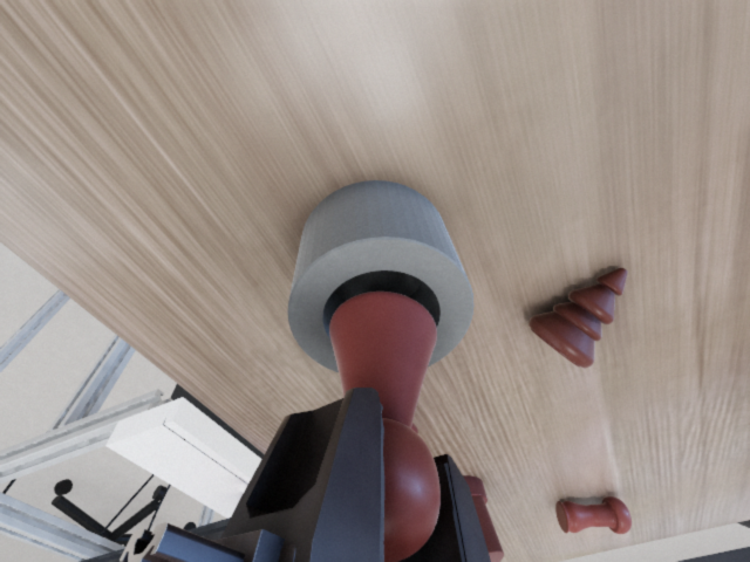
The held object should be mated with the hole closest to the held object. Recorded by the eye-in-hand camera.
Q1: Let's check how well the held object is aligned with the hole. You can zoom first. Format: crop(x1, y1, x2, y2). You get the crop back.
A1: crop(260, 230, 480, 450)
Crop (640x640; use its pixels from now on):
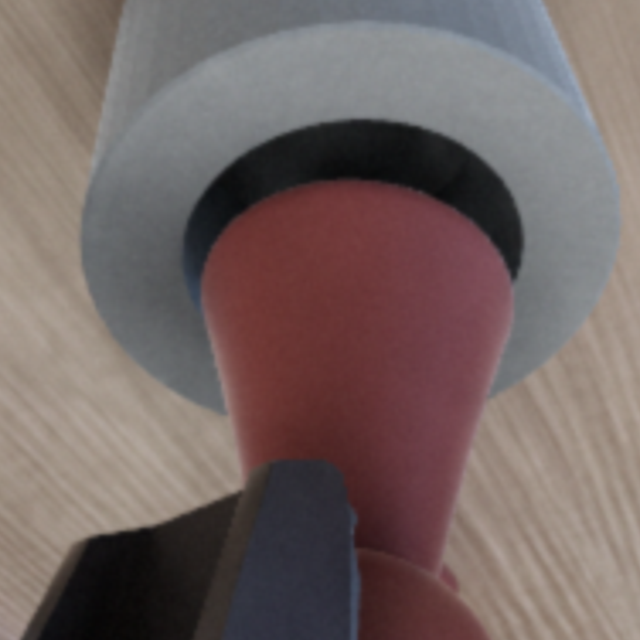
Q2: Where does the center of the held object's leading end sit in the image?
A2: (357, 290)
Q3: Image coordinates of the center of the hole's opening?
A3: (353, 260)
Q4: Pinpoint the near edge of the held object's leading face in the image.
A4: (343, 172)
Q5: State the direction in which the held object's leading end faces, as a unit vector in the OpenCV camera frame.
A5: [0.07, -0.61, 0.79]
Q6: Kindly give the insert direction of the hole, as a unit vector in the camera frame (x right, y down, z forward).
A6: [-0.06, -0.59, 0.81]
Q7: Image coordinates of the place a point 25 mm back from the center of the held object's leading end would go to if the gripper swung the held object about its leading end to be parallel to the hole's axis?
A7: (373, 450)
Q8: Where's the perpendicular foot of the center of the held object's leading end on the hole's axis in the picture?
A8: (355, 277)
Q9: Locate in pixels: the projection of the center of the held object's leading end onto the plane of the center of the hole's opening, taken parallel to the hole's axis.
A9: (355, 273)
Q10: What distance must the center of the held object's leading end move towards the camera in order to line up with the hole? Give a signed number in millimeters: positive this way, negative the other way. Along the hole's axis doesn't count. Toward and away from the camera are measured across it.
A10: 2.4
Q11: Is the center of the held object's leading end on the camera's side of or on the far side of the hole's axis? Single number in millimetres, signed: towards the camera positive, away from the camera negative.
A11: -2.4
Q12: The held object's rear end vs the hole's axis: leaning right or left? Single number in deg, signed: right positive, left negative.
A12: -8
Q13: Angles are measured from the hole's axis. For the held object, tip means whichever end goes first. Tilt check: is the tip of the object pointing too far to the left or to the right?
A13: right
